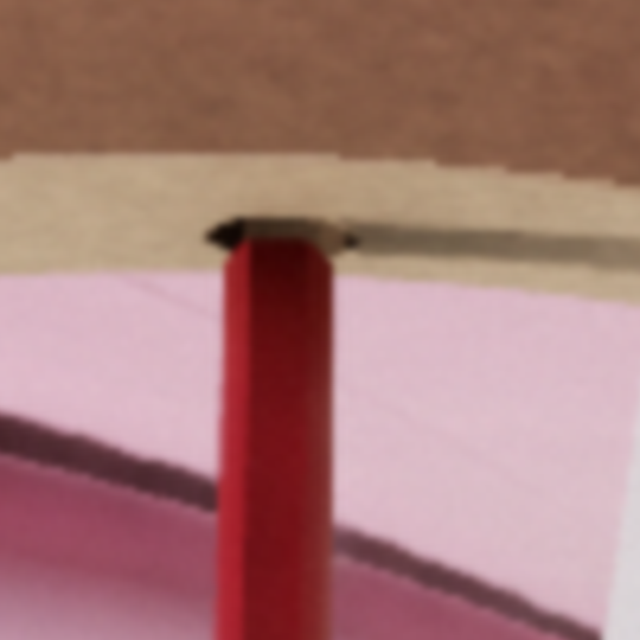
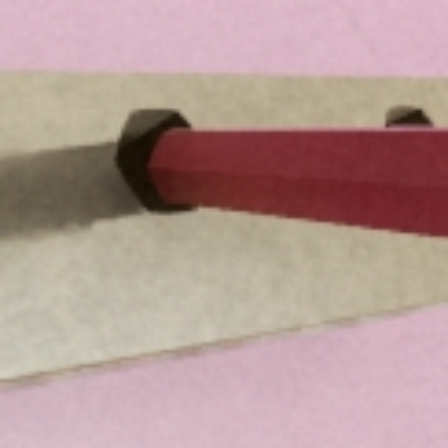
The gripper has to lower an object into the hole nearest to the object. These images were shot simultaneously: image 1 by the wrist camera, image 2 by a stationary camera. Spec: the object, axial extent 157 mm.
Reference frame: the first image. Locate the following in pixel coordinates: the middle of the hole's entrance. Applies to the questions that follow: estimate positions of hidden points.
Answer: (281, 239)

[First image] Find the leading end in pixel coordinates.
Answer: (278, 263)

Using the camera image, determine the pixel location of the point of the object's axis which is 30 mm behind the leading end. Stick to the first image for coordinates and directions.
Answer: (274, 558)

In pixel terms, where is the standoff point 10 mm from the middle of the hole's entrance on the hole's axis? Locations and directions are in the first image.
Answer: (278, 342)

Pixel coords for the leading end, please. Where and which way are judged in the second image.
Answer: (181, 165)

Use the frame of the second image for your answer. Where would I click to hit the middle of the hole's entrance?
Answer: (164, 159)

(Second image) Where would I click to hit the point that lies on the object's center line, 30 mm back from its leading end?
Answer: (389, 177)

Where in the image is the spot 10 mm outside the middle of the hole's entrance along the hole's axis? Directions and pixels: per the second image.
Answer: (212, 131)

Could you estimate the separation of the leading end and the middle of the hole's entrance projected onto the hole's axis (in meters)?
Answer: 0.0029 m

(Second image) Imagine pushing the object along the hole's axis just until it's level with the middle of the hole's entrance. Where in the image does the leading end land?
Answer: (167, 173)

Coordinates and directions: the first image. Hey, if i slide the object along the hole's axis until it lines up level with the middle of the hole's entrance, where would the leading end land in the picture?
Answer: (279, 233)

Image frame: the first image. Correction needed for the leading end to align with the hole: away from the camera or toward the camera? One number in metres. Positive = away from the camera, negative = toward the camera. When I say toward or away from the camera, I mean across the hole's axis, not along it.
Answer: 0.0016

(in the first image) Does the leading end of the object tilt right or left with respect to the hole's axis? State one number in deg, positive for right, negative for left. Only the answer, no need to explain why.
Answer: 0

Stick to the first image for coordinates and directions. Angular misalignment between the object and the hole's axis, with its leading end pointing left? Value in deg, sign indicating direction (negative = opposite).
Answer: 0

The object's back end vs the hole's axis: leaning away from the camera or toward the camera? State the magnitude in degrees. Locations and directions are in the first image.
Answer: Toward, 18°

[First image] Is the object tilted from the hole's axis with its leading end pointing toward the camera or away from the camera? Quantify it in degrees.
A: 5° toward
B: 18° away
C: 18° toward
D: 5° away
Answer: B
